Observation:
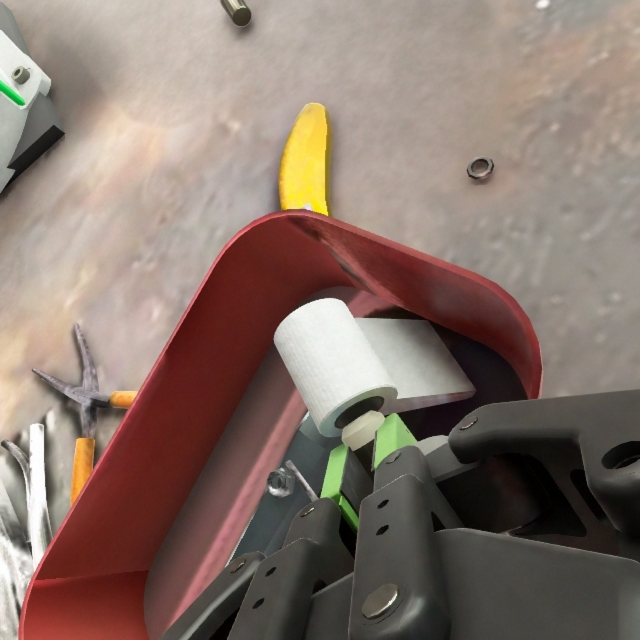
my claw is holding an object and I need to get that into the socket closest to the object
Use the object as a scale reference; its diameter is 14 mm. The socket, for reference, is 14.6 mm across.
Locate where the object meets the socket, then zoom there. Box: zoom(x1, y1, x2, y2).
zoom(290, 360, 400, 470)
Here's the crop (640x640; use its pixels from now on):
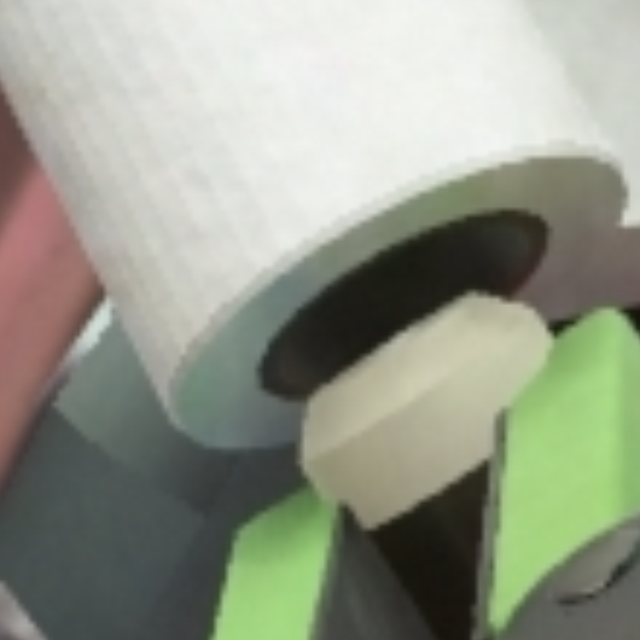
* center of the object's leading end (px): (391,346)
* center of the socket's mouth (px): (405,307)
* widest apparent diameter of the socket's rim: 283 px
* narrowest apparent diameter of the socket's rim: 100 px
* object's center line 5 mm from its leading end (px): (445,431)
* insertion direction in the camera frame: [-0.43, -0.75, 0.50]
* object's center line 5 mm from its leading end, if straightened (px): (437,430)
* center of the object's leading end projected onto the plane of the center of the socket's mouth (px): (370,307)

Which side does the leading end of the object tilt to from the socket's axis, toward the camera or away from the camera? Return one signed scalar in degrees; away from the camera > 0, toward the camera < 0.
-23

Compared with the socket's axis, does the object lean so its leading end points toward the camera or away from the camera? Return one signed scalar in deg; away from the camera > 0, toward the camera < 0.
-23

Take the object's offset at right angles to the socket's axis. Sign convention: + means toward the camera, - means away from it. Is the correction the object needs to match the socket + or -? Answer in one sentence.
The correction is -.

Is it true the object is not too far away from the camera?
Yes
